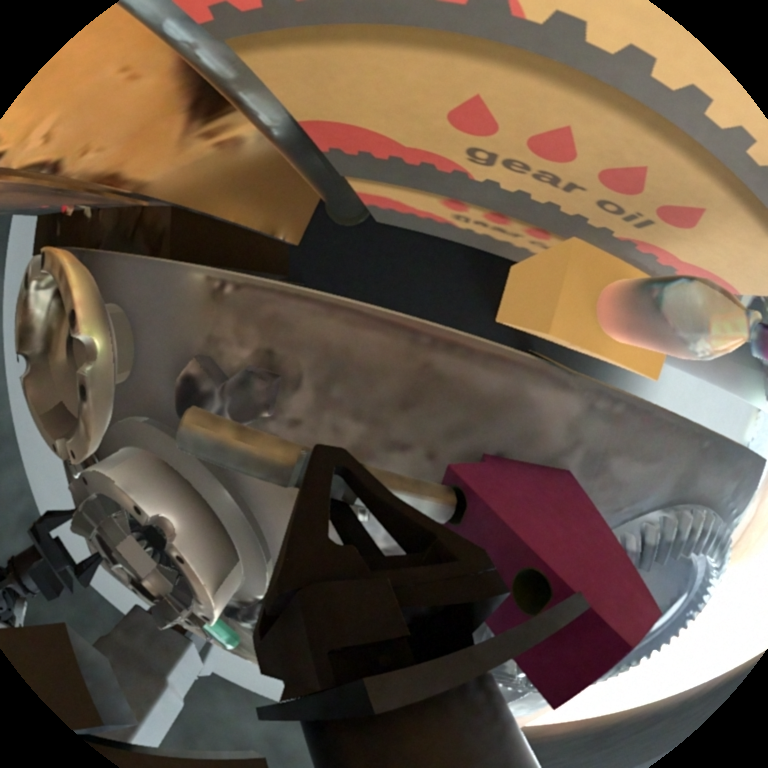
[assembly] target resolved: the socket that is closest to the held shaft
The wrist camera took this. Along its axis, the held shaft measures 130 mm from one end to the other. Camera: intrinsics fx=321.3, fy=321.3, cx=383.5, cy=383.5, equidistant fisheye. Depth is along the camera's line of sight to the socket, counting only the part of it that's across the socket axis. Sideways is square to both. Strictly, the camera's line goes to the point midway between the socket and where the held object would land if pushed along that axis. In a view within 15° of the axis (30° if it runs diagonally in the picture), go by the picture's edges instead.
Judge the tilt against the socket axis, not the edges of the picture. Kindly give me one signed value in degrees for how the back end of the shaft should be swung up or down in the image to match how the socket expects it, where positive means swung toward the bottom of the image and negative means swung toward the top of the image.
+15°
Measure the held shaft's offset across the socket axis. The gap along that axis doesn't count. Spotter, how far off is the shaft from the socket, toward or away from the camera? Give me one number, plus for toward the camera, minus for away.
-2.0 mm
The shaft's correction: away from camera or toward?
Toward the camera.
